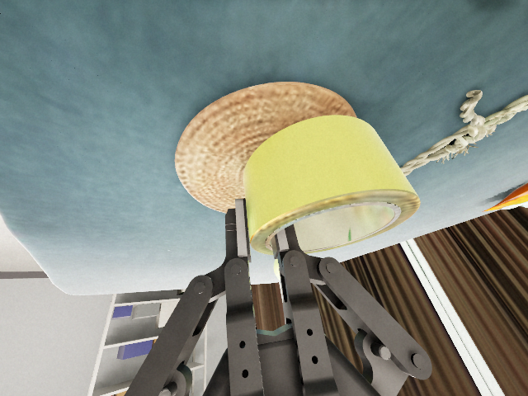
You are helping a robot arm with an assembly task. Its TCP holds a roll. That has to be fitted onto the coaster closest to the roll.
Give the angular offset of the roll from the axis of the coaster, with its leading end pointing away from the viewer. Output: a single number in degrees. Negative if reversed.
-1

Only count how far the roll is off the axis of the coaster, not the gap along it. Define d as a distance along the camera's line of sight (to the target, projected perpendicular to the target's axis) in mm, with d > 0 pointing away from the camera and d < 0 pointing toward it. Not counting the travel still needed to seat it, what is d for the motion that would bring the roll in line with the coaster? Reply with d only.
11

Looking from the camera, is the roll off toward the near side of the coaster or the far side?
Near side
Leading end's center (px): (307, 172)
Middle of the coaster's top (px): (272, 176)
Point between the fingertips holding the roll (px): (257, 212)
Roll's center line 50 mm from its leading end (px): (328, 234)
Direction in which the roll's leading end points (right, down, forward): [-0.14, -0.86, 0.50]
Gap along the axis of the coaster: 1.5 cm
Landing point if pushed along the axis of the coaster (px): (303, 158)
